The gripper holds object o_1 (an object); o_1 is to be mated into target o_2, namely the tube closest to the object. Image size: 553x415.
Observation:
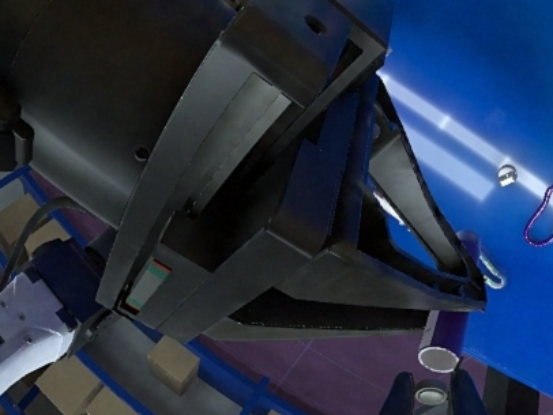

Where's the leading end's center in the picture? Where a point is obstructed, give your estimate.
(431, 387)
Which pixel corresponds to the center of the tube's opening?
(438, 359)
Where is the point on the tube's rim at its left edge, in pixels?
(420, 355)
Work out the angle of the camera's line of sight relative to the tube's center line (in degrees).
54
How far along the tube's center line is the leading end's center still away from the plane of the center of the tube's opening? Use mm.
11.5 mm
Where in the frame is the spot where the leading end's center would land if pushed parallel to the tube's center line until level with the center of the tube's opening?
(440, 355)
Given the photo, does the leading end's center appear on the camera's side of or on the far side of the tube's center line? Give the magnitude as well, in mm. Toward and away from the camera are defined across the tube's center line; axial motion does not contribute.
2.3 mm to the camera's side
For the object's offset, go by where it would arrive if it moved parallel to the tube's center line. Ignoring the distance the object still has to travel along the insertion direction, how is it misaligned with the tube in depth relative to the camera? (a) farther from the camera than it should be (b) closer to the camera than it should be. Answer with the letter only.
b
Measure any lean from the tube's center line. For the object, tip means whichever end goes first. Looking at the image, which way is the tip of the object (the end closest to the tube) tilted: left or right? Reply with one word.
left
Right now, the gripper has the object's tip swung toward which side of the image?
Left
